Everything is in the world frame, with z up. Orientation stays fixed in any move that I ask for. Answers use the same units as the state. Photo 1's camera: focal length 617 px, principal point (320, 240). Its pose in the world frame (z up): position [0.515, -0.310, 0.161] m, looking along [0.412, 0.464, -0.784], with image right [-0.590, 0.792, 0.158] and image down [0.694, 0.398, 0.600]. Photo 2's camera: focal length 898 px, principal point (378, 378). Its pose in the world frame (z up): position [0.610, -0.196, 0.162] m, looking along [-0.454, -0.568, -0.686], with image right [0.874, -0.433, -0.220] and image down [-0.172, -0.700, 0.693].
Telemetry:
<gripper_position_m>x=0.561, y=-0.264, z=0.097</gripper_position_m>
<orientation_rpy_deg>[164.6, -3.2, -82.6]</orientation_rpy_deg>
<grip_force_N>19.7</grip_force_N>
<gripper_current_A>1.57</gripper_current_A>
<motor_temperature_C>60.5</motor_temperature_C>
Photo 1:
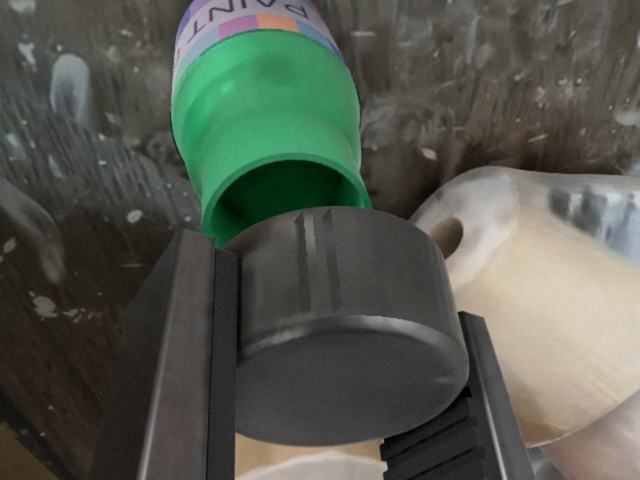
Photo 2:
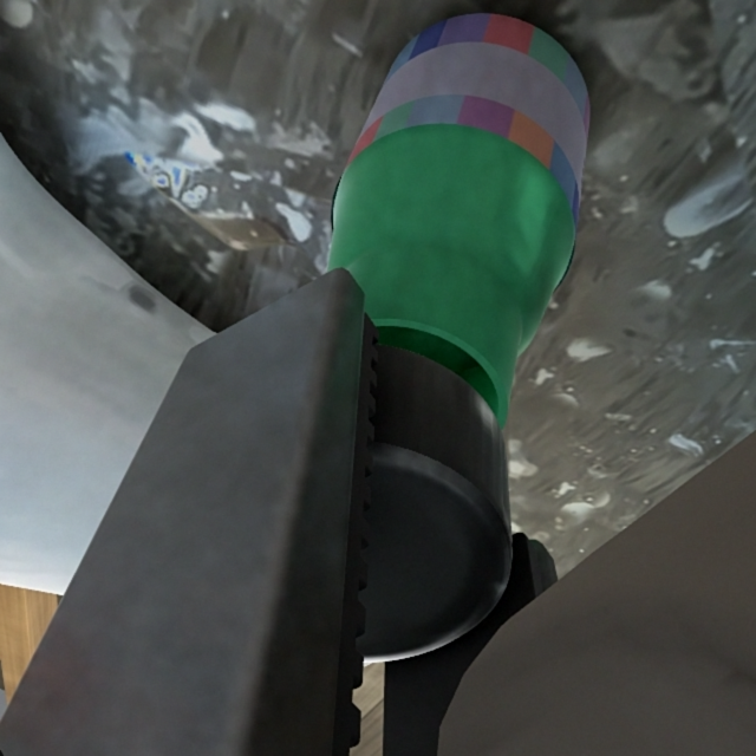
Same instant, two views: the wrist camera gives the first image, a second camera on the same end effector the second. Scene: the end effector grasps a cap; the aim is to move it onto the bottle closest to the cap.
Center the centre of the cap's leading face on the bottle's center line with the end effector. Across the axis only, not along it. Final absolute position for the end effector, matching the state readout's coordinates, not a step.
x=0.562, y=-0.268, z=0.097

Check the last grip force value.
19.7 N
